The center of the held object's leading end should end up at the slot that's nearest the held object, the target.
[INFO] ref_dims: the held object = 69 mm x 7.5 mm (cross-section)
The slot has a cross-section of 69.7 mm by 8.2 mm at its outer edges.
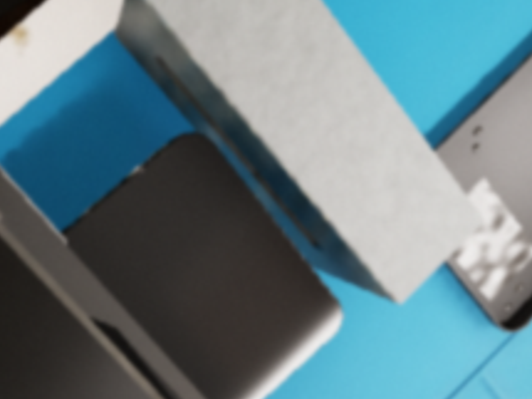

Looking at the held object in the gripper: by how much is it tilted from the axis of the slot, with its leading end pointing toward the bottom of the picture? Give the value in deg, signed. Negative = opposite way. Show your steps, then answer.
Leading end at (275, 223)
30 mm back along its center line: (190, 297)
If it were straight, that would be at (193, 300)
The difference has a component of 4.5 px toward the top of the picture
At about 3.79 px/mm, that's 4.5 / 3.79 = 1.2 mm
Its rear end leans asin(1.2 / 30) = 2° that way, so its leading end points toward the bottom of the picture
Answer: 2

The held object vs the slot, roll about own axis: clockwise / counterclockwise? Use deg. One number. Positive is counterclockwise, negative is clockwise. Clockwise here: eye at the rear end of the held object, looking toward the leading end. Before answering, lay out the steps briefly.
Across its leading end, its midline runs from (201, 129) to (342, 308)
Matched to the slot, that would run from (201, 129) to (342, 308)
So it's rolled about 0°
Answer: 0
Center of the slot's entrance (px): (242, 158)
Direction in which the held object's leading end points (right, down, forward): [0.75, -0.65, 0.09]
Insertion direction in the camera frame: [0.72, -0.68, 0.09]
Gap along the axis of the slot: 6.2 mm
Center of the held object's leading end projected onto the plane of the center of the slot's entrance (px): (291, 207)
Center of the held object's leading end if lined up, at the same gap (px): (226, 174)
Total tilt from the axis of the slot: 2°
